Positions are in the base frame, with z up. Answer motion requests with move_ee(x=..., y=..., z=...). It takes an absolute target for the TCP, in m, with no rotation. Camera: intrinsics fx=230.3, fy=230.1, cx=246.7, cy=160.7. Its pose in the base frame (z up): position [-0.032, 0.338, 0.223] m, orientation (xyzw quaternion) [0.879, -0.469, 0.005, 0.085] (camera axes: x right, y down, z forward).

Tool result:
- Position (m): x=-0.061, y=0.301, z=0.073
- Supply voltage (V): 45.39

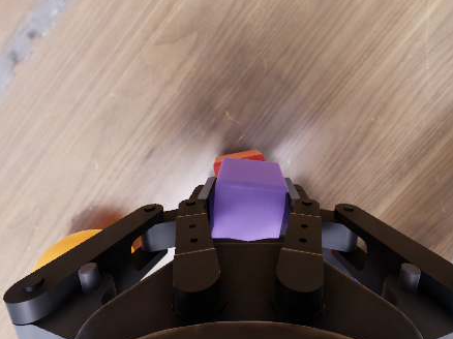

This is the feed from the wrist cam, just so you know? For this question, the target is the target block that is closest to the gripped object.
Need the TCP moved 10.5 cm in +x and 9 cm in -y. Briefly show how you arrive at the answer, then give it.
Now at x=-0.061, y=0.301, z=0.073
Move by x=0.105, y=-0.090, z=0.000
x: -0.061 + 0.105 = 0.044
y: 0.301 - 0.090 = 0.211
z: 0.073 + 0.000 = 0.073
So: move_ee(x=0.044, y=0.211, z=0.073)

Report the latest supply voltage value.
45.39 V
